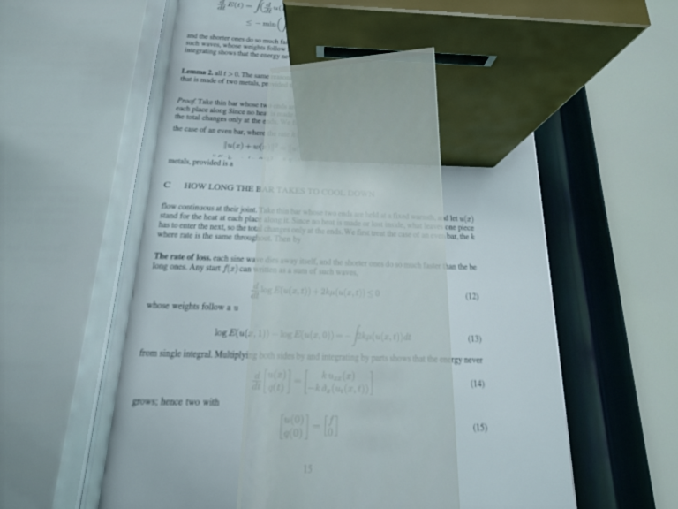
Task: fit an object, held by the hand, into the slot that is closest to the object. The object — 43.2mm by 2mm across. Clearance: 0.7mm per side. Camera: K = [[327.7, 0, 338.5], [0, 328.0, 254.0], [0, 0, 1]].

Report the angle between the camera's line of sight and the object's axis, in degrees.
47°
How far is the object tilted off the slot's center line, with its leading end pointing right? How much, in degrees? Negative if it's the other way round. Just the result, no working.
0
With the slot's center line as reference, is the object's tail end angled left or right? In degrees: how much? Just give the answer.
0°
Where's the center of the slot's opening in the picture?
x=406, y=56
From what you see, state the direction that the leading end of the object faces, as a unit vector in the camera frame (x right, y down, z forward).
[0.02, -0.98, 0.22]
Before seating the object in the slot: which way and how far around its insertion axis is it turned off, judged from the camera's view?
counterclockwise 13°
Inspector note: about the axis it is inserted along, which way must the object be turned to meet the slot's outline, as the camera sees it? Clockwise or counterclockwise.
clockwise
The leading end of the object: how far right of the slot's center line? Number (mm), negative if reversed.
-15
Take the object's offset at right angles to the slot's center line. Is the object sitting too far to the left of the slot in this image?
Yes
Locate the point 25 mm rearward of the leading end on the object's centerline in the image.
x=347, y=147
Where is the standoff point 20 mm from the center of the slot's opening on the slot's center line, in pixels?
x=408, y=122
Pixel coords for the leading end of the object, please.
x=348, y=61
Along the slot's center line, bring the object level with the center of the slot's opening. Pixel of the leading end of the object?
x=348, y=50
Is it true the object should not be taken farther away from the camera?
No
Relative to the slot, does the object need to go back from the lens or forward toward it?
Back from the lens, 4 mm.
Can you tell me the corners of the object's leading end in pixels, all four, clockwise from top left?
x=269, y=68, x=434, y=47, x=433, y=53, x=272, y=73
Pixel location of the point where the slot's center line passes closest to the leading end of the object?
x=406, y=67
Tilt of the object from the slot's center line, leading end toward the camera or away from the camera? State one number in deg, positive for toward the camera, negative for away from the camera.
-1
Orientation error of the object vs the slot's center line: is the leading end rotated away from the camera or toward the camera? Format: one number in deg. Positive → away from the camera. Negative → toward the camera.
1
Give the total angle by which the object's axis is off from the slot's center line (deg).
1°
